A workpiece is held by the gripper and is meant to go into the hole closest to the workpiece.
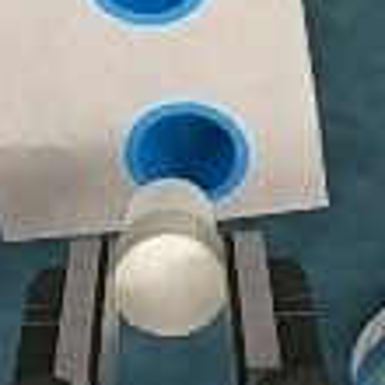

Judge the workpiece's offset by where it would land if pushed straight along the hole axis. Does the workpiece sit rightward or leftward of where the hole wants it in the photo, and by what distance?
Leftward, 2.5 mm
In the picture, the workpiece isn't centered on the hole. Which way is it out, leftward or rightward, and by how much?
Leftward, 2.5 mm
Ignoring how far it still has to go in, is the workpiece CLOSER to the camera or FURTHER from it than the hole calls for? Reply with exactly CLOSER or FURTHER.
CLOSER
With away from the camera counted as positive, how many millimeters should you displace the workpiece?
6.5 mm
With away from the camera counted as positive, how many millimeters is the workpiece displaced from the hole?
-6.5 mm
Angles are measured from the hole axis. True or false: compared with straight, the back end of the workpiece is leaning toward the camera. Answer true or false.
true
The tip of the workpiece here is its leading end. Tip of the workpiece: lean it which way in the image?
Right
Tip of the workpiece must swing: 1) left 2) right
2
